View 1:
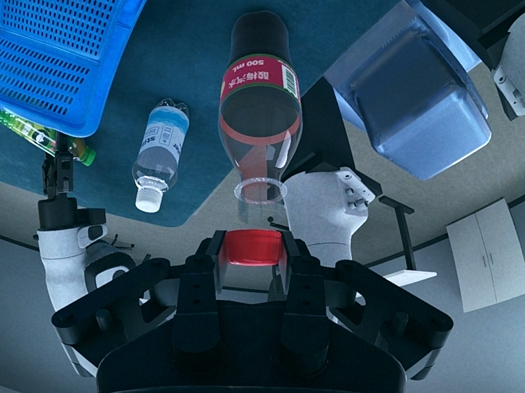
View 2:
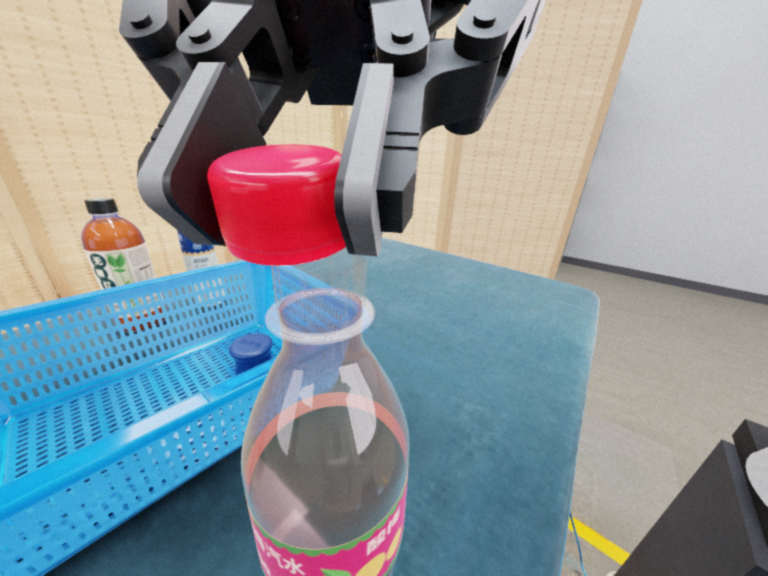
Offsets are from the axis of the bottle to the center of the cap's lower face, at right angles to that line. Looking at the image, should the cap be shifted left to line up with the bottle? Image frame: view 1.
No
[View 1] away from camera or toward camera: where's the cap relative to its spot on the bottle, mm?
away from camera, 4.0 mm
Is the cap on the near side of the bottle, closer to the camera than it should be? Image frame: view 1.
No
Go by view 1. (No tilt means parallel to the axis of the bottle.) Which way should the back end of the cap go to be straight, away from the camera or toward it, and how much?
Toward the camera, 13 degrees.
